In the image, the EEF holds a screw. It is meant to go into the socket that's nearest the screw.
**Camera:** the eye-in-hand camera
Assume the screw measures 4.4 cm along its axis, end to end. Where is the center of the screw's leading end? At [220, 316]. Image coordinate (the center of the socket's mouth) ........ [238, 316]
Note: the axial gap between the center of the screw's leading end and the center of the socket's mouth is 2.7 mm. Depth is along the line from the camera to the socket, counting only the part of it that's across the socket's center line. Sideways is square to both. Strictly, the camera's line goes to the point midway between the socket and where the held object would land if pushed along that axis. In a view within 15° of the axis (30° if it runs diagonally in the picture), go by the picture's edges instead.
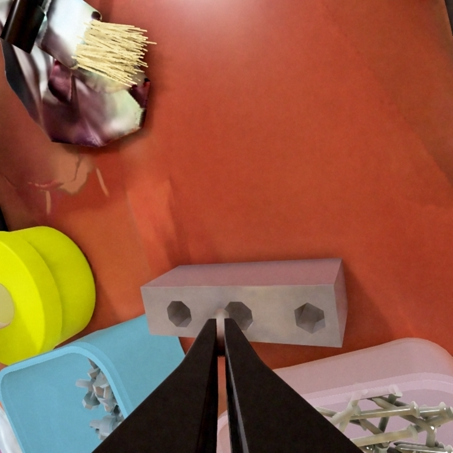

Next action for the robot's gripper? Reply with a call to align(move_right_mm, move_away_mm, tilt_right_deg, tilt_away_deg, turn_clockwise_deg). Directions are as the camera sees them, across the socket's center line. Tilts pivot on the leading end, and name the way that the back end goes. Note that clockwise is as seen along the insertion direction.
align(5.4, -4.8, -11, 26, 0)
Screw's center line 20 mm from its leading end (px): [220, 330]
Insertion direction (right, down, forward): [0.41, -0.19, 0.89]
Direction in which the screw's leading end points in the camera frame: [-0.02, 0.02, 1.00]
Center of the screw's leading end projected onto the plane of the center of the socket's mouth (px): [223, 314]
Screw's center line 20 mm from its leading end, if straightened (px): [198, 339]
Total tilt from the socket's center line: 28 degrees
